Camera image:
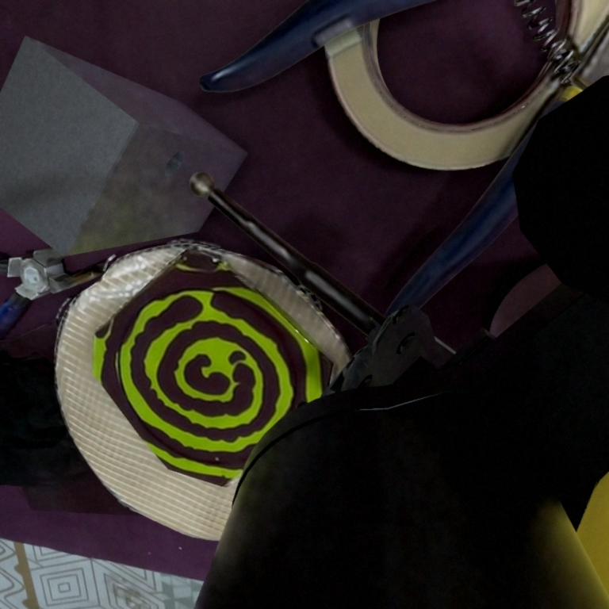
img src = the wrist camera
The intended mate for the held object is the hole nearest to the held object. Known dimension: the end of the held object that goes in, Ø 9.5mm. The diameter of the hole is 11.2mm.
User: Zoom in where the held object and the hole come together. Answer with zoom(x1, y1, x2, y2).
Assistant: zoom(120, 120, 260, 260)
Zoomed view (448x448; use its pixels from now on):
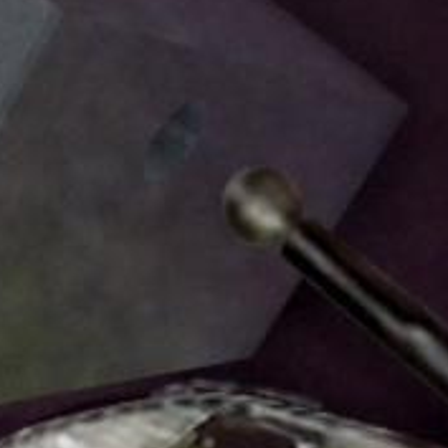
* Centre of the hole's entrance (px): [175, 141]
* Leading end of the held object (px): [231, 181]
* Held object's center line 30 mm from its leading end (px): [426, 338]
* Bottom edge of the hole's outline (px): [147, 179]
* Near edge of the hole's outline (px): [159, 128]
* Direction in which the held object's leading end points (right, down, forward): [-0.78, -0.62, -0.07]

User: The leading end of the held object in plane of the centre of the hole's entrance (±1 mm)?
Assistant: No
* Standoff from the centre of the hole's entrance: 0.72 cm
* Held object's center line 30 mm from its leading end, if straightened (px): [427, 331]
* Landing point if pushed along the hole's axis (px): [184, 145]

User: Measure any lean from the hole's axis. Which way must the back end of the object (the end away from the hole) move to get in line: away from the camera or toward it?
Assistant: Toward it

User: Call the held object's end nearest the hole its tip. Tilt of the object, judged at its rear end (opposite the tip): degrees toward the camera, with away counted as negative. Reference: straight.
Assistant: -5°

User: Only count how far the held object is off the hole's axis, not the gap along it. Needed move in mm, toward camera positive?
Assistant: 2.9 mm

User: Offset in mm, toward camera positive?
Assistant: -2.9 mm

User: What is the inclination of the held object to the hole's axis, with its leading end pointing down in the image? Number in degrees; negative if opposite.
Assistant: -1

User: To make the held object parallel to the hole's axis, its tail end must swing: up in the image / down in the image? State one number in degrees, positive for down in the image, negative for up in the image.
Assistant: -1
